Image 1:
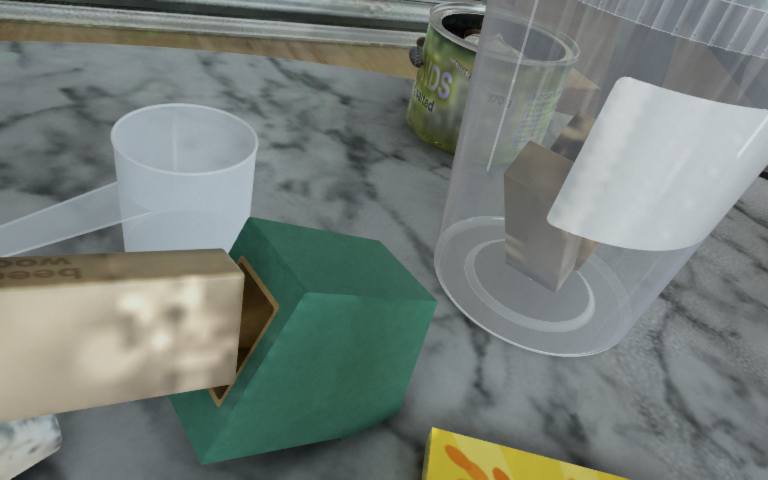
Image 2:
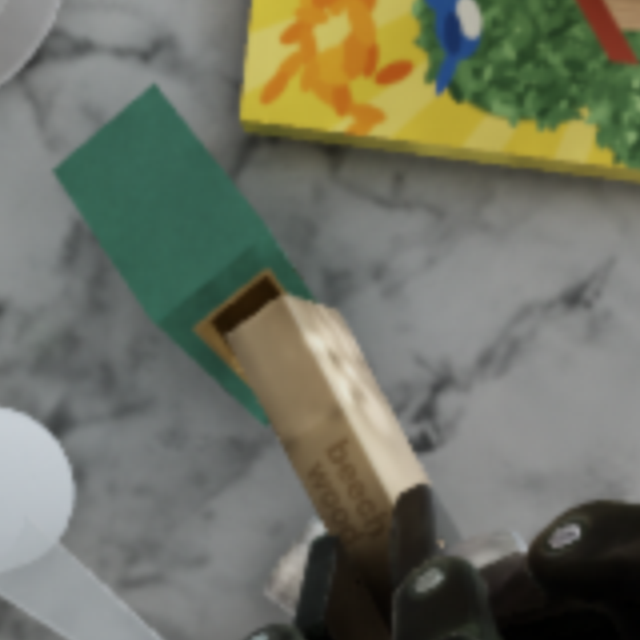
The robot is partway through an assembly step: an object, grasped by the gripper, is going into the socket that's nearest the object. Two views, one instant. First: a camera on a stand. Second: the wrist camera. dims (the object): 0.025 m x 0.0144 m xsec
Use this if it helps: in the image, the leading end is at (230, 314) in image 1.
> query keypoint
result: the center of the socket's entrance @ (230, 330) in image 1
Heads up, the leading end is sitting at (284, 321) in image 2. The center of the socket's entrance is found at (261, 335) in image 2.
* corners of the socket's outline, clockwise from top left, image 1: (240, 260), (275, 309), (219, 401), (190, 349)
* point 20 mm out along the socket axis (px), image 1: (147, 330)
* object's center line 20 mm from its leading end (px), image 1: (126, 325)
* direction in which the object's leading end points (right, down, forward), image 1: [0.85, -0.03, 0.53]
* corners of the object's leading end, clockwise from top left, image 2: (222, 335), (283, 291), (339, 308), (284, 347)
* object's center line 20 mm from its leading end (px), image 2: (331, 412)
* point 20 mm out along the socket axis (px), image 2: (310, 403)
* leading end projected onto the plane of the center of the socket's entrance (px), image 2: (264, 295)
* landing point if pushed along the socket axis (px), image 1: (259, 315)
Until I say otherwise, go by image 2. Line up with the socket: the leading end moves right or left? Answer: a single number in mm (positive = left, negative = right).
5.3
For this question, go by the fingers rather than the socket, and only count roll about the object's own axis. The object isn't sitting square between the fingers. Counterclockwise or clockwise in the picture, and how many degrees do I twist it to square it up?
Clockwise, 8.4°
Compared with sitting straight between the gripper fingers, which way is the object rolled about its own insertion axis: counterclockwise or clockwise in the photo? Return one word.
counterclockwise
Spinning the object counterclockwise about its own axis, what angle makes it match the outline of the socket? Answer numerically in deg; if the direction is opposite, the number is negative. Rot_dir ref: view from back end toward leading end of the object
-15.6
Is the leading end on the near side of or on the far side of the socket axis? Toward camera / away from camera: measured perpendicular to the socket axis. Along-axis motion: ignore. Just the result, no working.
near side
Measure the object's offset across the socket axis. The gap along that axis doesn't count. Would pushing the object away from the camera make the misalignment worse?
No
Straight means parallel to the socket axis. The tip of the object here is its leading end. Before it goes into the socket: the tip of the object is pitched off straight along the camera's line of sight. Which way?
Toward the lens
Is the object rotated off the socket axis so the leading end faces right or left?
right
